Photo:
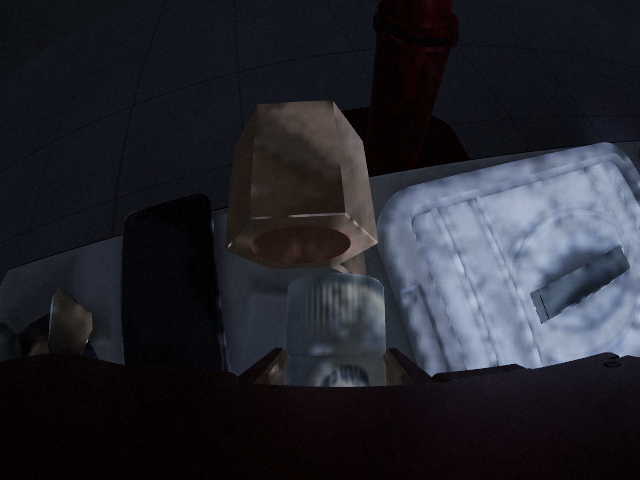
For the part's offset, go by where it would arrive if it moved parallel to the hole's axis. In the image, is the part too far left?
No
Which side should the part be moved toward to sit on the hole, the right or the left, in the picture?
left
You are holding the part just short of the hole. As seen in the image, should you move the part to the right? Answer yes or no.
No
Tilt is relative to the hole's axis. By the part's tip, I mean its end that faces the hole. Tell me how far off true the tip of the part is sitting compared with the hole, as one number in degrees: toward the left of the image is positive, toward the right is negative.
-4°
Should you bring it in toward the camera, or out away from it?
In toward the camera
